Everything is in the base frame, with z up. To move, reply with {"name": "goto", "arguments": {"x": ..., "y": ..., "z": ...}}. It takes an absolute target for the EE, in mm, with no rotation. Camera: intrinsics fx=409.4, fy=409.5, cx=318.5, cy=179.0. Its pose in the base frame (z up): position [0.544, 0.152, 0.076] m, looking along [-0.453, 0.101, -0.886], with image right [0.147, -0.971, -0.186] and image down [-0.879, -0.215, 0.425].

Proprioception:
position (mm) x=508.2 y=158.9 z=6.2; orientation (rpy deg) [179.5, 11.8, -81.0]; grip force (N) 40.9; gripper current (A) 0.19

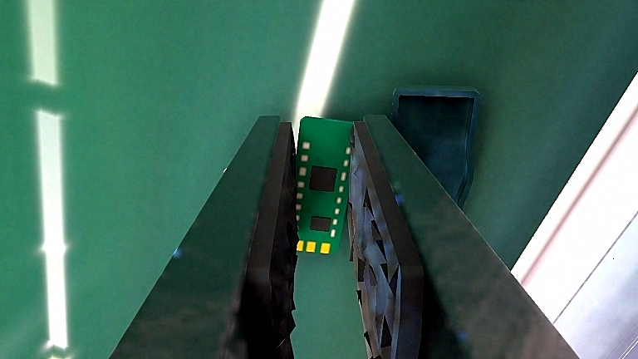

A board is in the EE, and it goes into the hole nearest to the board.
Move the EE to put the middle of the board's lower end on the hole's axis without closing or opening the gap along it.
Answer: {"name": "goto", "arguments": {"x": 513.7, "y": 139.4, "z": 6.2}}
